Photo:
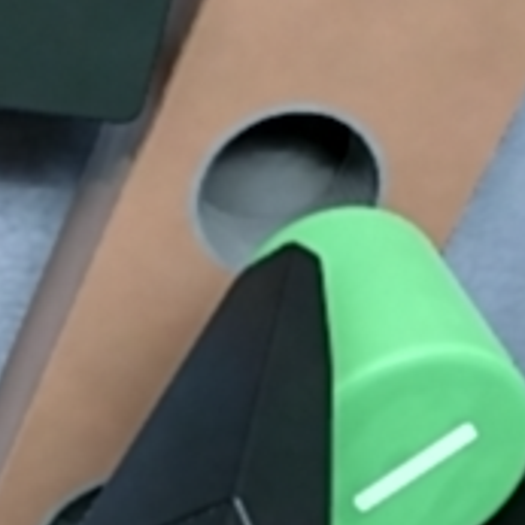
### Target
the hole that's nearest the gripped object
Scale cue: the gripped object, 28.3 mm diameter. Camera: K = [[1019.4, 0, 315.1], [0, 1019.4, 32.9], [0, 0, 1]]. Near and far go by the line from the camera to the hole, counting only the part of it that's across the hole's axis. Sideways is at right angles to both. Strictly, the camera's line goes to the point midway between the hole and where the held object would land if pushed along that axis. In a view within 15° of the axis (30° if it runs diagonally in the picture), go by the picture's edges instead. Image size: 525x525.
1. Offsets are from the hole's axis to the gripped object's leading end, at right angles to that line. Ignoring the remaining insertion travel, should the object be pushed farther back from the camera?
Yes.
